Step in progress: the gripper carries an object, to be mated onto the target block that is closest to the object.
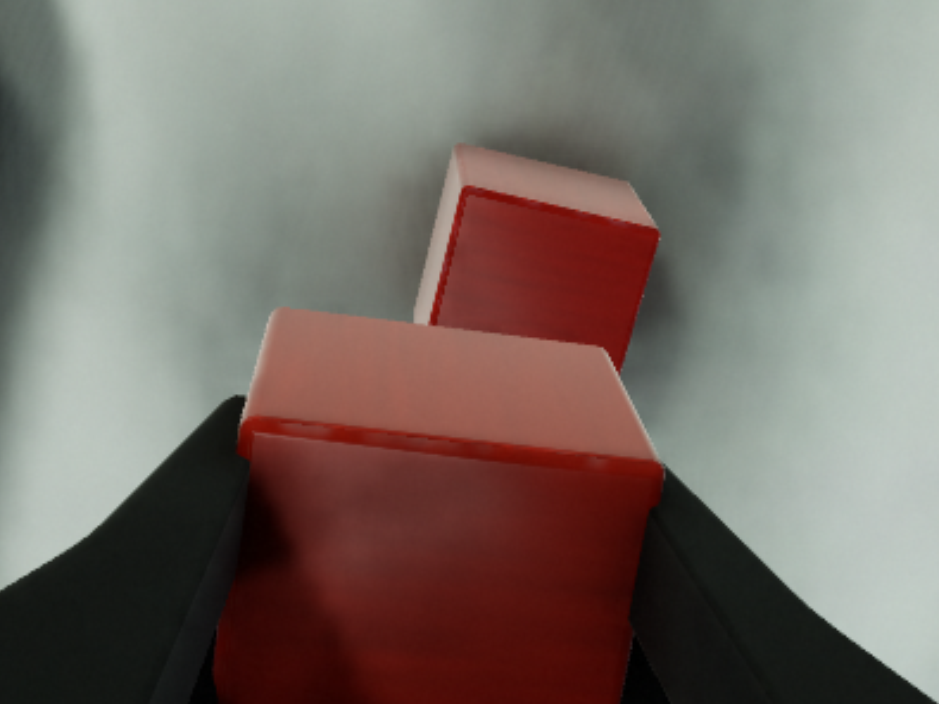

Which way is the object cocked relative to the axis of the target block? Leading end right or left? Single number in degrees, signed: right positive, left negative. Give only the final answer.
-1

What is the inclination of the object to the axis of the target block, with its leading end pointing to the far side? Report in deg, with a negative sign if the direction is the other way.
3

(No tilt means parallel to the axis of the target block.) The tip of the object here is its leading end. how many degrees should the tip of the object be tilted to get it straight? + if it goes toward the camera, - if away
+3°

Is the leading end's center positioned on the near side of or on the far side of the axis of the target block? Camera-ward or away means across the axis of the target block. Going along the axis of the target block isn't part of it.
near side

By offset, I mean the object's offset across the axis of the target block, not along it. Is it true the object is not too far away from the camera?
Yes

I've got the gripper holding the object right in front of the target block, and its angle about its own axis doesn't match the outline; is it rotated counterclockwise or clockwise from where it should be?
It's rotated 5° counterclockwise from where it should be.

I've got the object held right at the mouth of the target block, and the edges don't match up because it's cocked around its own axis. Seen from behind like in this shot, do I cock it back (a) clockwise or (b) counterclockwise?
a
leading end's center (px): [420, 480]
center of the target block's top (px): [538, 307]
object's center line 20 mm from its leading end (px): [425, 573]
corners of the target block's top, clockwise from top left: [462, 184], [664, 230], [608, 421], [414, 382]
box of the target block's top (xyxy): [414, 184, 664, 421]
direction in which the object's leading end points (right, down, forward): [-0.11, -0.29, 0.95]
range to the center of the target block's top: 21.8 cm
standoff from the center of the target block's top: 8.0 cm
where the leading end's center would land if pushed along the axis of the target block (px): [411, 247]
